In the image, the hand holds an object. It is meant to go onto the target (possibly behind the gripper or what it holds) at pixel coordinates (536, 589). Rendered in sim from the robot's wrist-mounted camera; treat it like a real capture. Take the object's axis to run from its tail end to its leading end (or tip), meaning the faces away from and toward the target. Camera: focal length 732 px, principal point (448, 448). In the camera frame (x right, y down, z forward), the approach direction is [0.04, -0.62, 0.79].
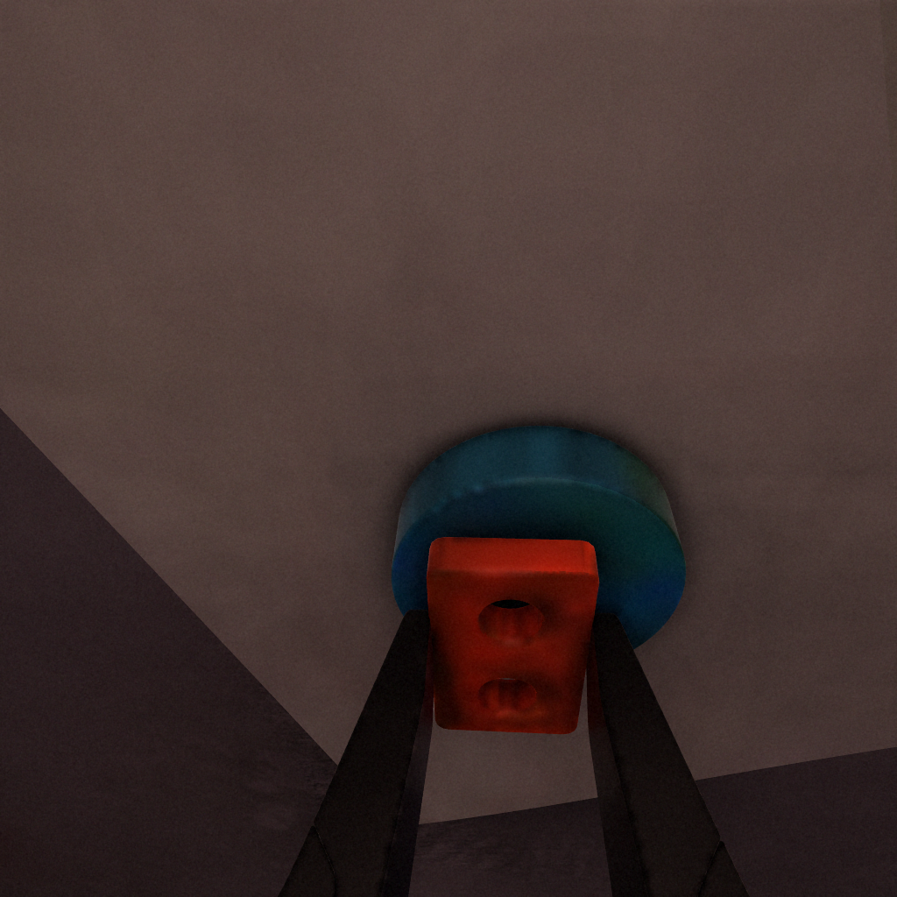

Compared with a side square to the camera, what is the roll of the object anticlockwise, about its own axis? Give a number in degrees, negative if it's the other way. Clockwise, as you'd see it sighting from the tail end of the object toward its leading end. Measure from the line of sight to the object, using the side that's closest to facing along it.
-2
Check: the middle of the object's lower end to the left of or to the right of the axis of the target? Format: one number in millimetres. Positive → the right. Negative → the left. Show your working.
Leading end at (508, 626), target at (536, 589)
Gap along the axis ≈ 5.8 mm
Pushed straight on, it lands at (507, 600)
Its miss has a component of 29.2 px to the left
Scale that way ≈ 5.64 px/mm
Offset = 29.2 / 5.64 = 5.2 mm
Answer: -5.2
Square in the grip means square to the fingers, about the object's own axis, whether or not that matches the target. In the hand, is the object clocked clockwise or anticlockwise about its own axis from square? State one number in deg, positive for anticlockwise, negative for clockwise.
-1
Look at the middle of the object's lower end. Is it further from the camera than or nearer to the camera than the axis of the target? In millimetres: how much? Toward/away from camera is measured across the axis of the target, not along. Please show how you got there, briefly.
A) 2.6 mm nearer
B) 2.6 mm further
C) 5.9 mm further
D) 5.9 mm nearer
Leading end at (508, 626), target at (536, 589)
Gap along the axis ≈ 5.8 mm
Pushed straight on, it lands at (507, 600)
Its miss has a component of 9.9 px further from the camera
Scale that way ≈ 3.74 px/mm
Offset = 9.9 / 3.74 = 2.6 mm
Answer: B
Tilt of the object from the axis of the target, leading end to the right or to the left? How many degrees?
right, 1°
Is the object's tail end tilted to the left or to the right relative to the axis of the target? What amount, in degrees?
left, 1°
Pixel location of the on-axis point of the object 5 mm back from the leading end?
(508, 650)
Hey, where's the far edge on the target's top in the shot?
(539, 677)
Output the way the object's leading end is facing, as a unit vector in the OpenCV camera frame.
[0.06, -0.62, 0.79]
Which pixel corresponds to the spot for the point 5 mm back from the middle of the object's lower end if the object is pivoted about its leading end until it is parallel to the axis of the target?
(509, 650)
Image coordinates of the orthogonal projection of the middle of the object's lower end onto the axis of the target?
(538, 615)
